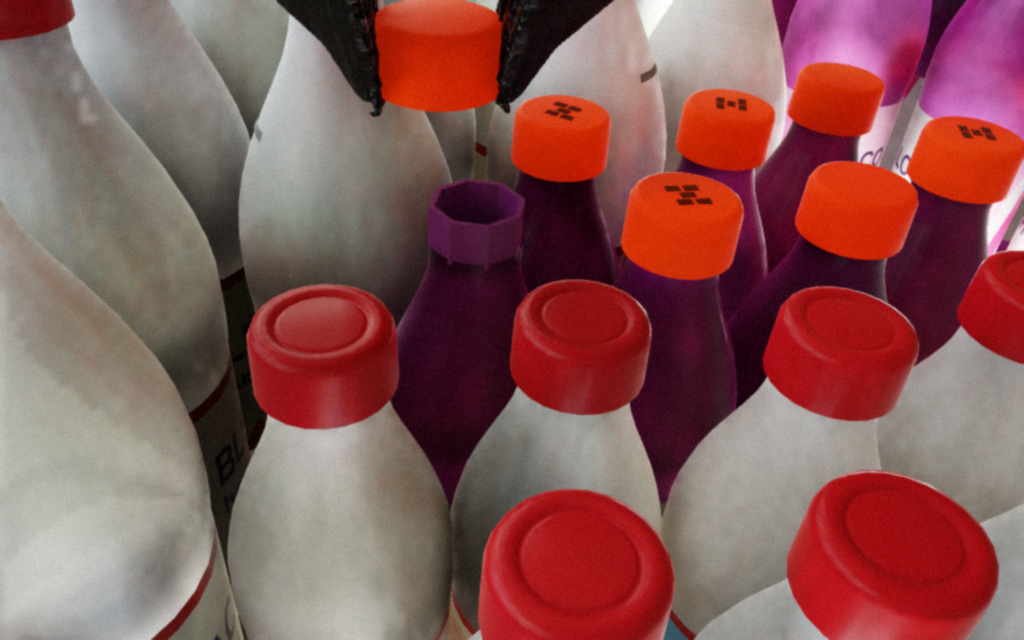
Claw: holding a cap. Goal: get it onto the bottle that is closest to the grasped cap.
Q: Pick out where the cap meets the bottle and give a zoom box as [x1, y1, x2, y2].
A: [240, 10, 570, 340]
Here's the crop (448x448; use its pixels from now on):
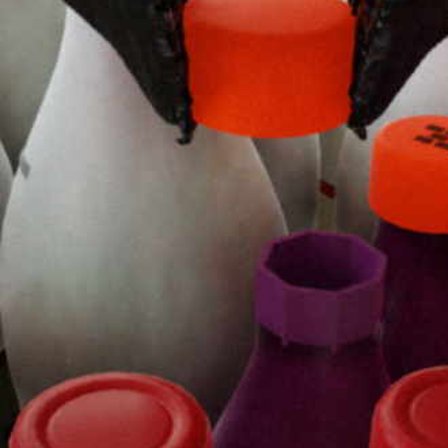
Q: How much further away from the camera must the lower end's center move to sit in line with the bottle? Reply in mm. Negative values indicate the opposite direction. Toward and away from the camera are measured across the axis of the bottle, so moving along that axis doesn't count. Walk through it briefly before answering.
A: Lower end at (269, 101), bottle at (322, 260)
Gap along the axis ≈ 29.8 mm
Pushed straight on, it lands at (268, 255)
Its miss has a component of 3.7 px away from the camera
Scale that way ≈ 2.65 px/mm
Offset = 3.7 / 2.65 = 1.4 mm
Answer: -1.4
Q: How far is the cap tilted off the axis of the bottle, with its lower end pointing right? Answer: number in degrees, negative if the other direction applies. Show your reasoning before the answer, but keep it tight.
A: Lower end at (269, 101)
10 mm back along its center line: (269, 43)
If it were straight, that would be at (270, 43)
The difference has a component of 0.7 px left
At about 6.07 px/mm, that's 0.7 / 6.07 = 0.1 mm
Its top leans asin(0.1 / 10) = 1° that way, so its lower end points right
Answer: 1
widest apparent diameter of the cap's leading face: 177 px
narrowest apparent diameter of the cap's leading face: 69 px
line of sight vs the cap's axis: 68°
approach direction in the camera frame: [-0.06, 0.79, 0.61]
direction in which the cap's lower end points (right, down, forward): [-0.05, 0.79, 0.61]
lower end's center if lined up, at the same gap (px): (328, 107)
